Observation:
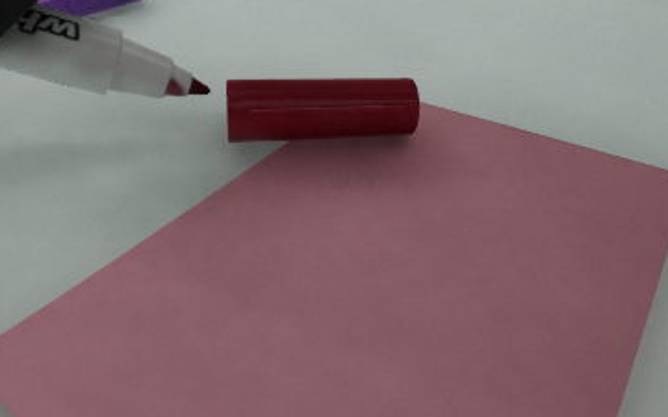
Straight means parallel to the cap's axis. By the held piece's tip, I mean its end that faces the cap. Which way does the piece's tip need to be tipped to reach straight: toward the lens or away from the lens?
Toward the lens, by 18°.

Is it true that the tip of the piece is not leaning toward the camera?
Yes

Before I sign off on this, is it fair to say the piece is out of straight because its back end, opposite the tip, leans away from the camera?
No

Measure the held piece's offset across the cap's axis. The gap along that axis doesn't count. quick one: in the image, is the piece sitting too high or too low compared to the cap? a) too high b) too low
a

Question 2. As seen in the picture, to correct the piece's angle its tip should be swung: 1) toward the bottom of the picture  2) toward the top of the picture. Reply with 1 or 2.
2
